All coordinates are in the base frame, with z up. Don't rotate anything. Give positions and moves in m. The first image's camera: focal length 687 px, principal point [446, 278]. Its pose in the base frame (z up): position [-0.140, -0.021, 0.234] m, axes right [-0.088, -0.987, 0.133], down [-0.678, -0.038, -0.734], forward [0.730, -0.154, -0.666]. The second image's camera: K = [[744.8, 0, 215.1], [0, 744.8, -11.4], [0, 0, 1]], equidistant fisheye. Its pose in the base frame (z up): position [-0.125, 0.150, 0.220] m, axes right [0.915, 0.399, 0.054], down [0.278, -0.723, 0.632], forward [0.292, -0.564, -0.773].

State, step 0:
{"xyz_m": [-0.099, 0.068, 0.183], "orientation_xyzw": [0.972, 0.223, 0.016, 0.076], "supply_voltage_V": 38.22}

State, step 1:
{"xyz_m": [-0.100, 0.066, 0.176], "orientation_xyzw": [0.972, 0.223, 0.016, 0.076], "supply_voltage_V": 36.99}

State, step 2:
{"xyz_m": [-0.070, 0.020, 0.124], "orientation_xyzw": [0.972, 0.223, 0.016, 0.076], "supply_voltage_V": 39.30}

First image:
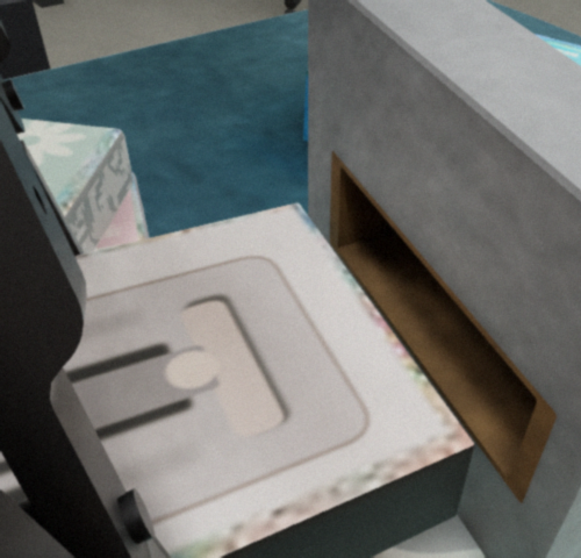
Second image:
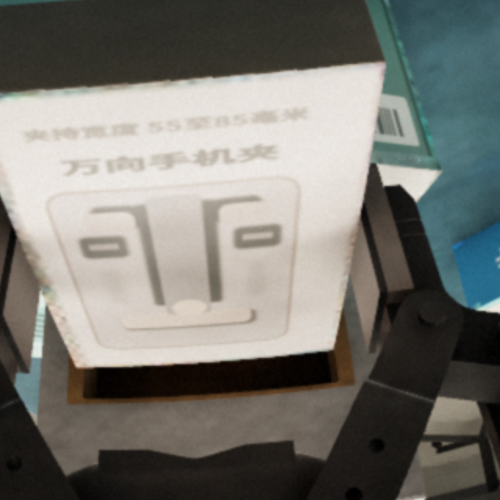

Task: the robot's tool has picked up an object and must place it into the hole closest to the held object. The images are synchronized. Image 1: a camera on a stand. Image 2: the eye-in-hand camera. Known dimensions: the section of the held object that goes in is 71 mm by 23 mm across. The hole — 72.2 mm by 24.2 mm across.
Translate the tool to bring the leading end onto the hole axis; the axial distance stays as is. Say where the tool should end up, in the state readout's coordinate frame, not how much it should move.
[-0.069, 0.020, 0.129]
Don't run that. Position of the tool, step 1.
[-0.100, 0.066, 0.176]
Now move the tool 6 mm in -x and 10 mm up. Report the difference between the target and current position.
[-0.006, 0.000, 0.010]
